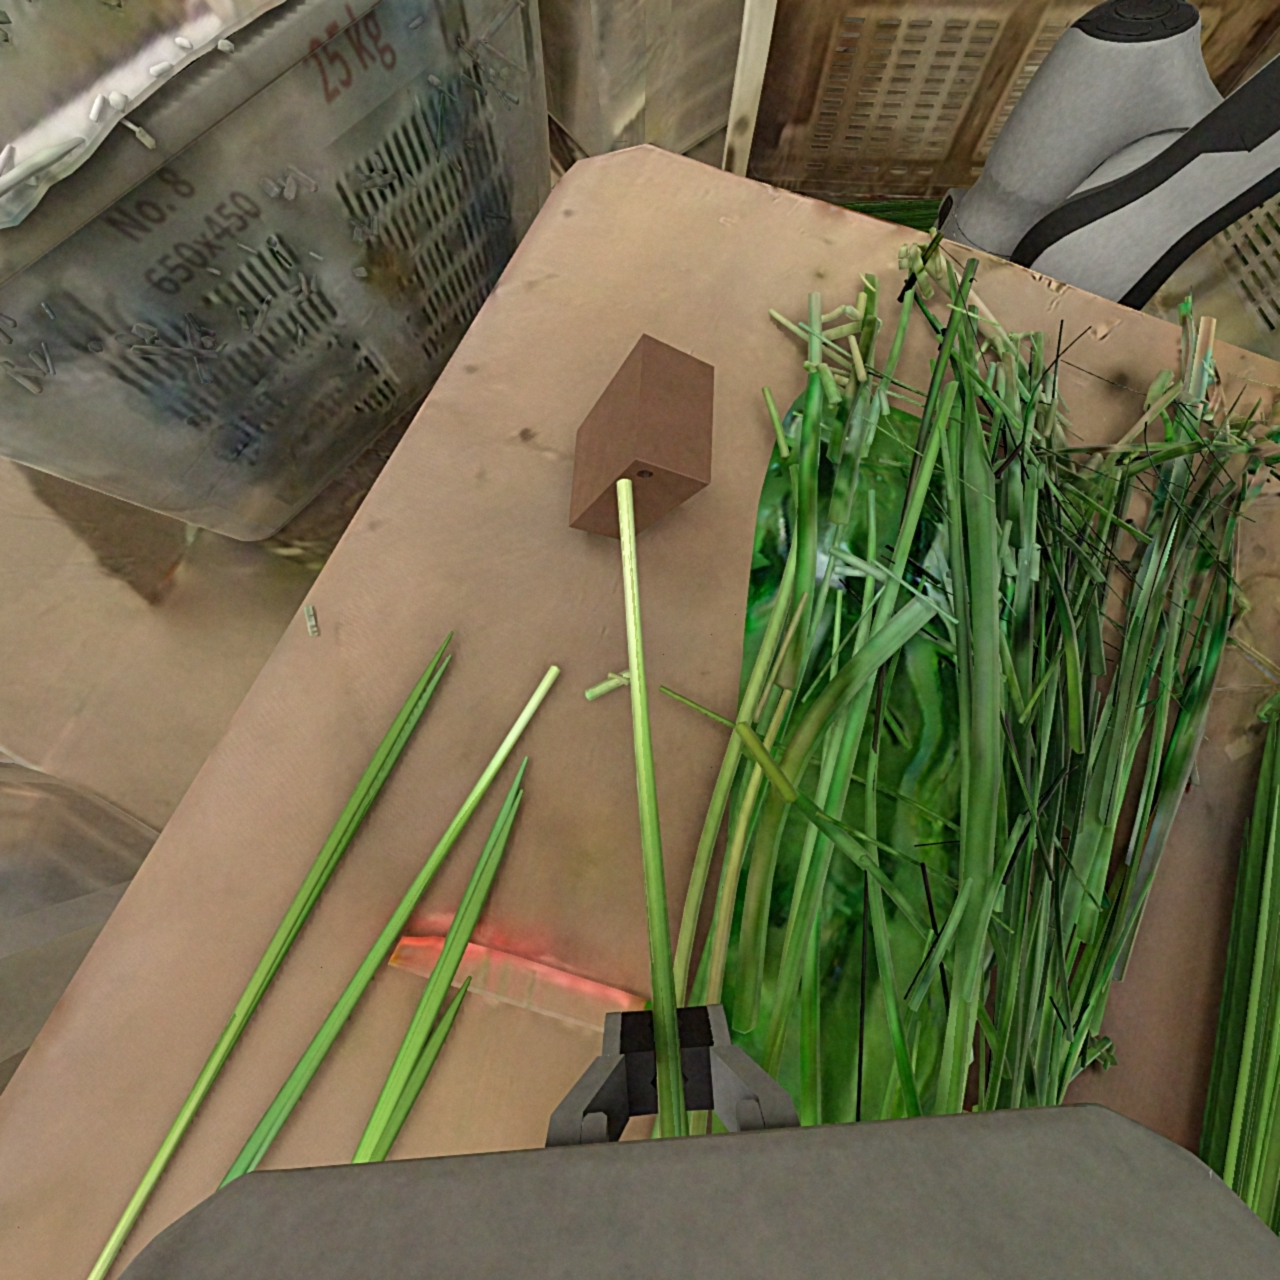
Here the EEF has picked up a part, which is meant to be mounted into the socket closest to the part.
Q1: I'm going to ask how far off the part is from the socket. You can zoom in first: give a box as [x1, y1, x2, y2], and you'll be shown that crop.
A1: [540, 410, 710, 580]
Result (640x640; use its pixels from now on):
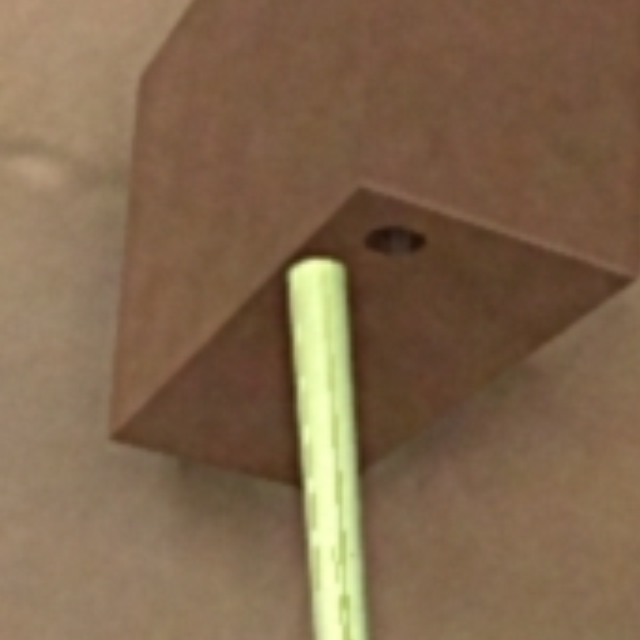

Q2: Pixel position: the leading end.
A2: [315, 259]

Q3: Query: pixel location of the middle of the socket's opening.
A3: [394, 241]

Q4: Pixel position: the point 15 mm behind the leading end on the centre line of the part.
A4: [327, 426]

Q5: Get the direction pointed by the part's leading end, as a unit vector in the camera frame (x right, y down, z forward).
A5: [-0.07, -1.00, 0.07]

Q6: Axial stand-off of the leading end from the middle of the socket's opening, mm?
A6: 5.1 mm

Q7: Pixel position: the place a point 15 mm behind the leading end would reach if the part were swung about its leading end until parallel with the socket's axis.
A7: [305, 419]

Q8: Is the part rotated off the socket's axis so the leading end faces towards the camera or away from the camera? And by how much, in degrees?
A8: 6 deg towards

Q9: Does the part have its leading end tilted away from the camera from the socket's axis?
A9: no

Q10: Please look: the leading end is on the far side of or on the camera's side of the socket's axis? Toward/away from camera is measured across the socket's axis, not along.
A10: camera's side

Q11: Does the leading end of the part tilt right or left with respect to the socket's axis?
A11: left

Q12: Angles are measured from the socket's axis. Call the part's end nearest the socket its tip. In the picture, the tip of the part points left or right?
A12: left
